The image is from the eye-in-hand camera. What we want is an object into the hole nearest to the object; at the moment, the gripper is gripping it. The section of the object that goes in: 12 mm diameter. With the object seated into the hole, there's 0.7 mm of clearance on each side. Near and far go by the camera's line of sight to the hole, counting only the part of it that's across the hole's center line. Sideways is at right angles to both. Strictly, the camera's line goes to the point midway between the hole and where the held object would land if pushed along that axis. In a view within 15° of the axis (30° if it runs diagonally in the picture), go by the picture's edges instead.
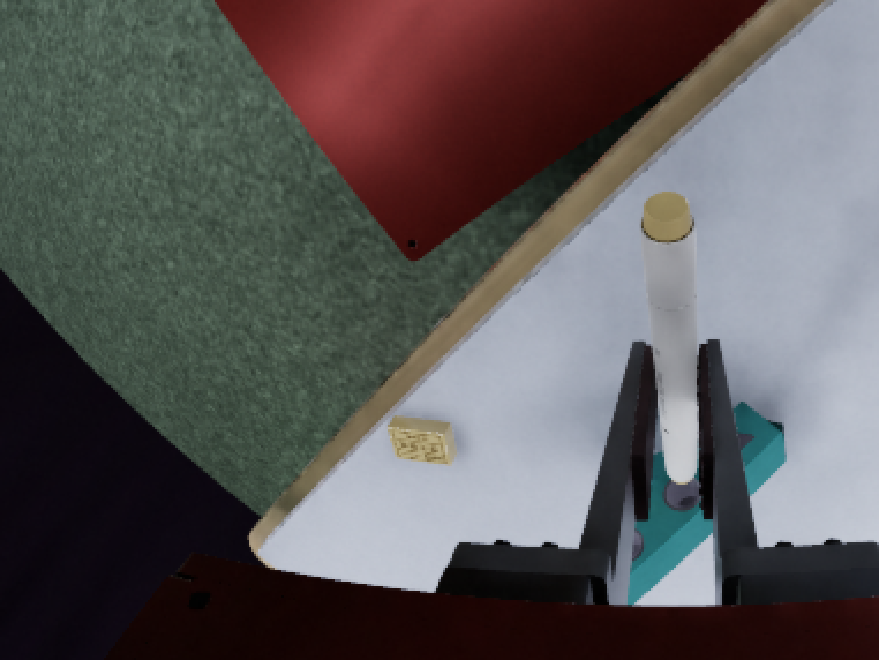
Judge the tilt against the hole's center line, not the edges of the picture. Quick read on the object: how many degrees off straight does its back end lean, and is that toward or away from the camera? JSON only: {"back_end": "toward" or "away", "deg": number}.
{"back_end": "toward", "deg": 6}

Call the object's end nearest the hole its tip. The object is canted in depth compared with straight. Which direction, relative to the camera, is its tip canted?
Away from the camera

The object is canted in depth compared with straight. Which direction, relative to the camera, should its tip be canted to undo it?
Toward the camera

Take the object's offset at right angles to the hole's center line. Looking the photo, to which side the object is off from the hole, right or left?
Right

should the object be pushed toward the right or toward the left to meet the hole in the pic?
toward the left

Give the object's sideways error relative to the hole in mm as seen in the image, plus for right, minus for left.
+3.1 mm

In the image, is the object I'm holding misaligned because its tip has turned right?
No

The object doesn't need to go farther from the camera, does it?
No, it doesn't.

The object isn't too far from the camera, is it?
Yes, it is.
